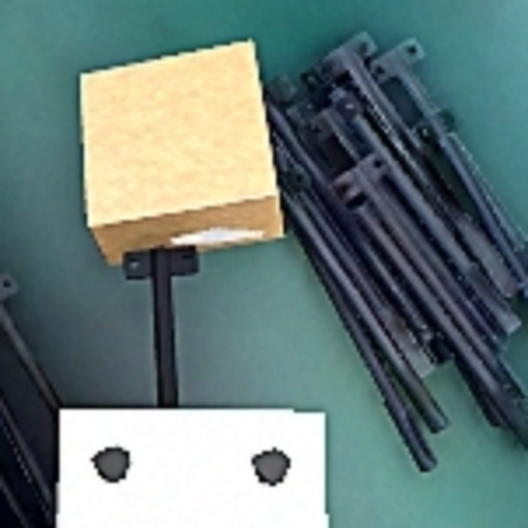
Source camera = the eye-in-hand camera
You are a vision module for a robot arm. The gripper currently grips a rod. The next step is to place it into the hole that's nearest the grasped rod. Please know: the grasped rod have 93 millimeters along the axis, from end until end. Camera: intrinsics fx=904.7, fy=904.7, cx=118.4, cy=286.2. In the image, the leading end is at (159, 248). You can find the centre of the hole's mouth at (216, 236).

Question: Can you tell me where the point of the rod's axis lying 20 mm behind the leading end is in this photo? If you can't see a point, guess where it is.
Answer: (163, 322)

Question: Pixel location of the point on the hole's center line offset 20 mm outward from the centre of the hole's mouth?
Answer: (225, 308)

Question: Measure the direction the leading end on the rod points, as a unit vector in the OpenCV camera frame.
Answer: [-0.02, -0.88, 0.48]

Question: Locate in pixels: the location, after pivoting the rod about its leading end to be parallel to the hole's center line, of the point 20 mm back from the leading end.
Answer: (166, 322)

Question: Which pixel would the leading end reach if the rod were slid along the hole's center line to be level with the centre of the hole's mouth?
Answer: (158, 237)

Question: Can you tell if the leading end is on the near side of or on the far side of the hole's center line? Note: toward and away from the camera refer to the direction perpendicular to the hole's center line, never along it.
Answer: near side

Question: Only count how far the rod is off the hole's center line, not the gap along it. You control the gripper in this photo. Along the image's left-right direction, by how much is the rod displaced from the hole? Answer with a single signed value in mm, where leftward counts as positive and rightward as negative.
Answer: +14 mm

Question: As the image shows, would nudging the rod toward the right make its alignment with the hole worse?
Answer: No
